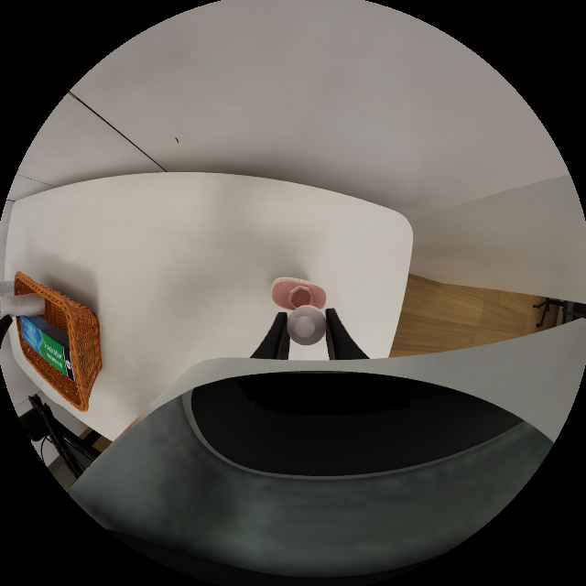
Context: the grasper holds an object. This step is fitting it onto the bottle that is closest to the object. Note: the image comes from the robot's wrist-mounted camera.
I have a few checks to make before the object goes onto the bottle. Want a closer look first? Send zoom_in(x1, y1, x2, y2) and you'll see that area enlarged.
zoom_in(250, 260, 350, 360)
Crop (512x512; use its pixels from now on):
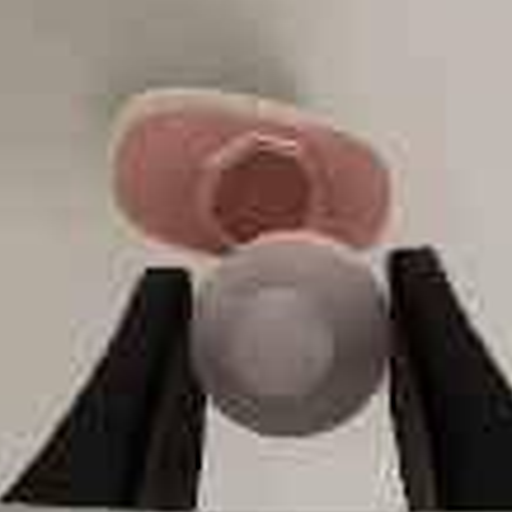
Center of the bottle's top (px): x=269, y=206
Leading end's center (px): x=294, y=322
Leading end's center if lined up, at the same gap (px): x=278, y=219

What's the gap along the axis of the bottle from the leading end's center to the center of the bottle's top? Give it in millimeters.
Unclear when looking along the axis: about 8 to 25 mm. A side view would settle it.
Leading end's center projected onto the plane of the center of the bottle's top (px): x=284, y=302
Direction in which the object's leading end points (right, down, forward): [0.12, -0.03, 0.99]

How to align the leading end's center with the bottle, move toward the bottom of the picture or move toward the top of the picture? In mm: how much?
Up, 14.3 mm

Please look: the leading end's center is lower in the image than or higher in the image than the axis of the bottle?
Lower

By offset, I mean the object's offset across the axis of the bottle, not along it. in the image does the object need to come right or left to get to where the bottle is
left

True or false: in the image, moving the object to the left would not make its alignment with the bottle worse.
True
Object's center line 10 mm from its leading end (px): x=290, y=336

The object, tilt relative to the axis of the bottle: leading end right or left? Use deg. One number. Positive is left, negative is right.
-10

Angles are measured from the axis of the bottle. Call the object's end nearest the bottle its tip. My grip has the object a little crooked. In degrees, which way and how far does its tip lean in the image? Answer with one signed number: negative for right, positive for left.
-10°
